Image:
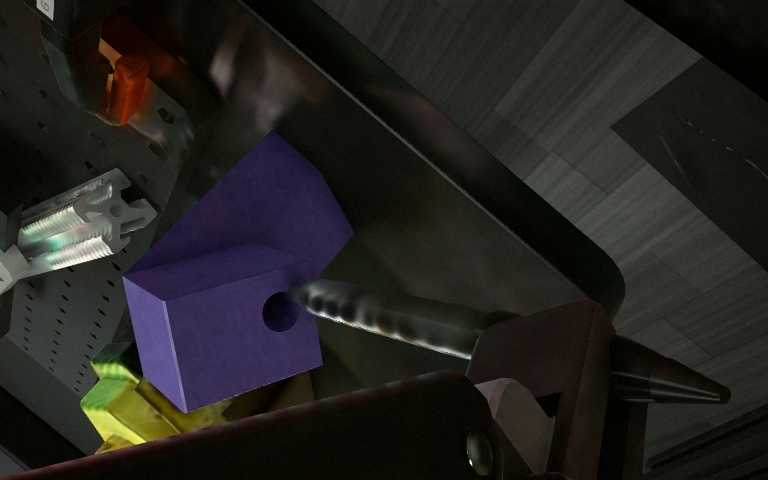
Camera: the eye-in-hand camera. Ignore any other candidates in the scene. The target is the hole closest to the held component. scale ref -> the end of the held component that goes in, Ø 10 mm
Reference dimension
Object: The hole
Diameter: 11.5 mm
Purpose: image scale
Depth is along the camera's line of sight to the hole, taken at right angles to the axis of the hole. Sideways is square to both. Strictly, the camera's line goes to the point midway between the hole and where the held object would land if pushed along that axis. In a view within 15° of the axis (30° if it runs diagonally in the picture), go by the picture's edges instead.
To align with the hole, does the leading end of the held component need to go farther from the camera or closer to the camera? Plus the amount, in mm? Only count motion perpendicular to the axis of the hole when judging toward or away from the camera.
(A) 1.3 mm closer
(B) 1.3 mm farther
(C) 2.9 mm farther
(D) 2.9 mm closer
A
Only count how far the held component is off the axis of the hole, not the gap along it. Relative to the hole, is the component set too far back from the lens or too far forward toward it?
Too far back from the lens, 1.3 mm.
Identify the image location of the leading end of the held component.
(297, 292)
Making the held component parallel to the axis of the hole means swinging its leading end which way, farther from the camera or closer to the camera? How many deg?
6.6 degrees closer
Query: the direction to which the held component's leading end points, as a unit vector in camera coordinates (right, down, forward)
[-0.47, -0.04, 0.88]
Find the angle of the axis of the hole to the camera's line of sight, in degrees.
28.7
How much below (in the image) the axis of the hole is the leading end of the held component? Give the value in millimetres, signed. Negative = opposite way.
-6.9
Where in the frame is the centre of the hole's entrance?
(281, 311)
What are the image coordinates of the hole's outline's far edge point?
(297, 319)
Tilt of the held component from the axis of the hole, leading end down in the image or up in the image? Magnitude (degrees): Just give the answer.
3.3 degrees down
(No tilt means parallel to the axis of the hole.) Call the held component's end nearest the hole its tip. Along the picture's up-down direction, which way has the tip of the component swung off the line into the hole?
Downward
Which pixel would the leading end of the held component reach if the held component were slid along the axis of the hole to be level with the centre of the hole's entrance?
(295, 291)
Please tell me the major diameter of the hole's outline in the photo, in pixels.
42
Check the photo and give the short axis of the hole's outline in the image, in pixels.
36
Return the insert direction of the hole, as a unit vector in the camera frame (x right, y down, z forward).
[-0.54, -0.14, 0.83]
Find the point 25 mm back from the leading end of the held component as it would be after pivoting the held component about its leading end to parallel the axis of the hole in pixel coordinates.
(341, 310)
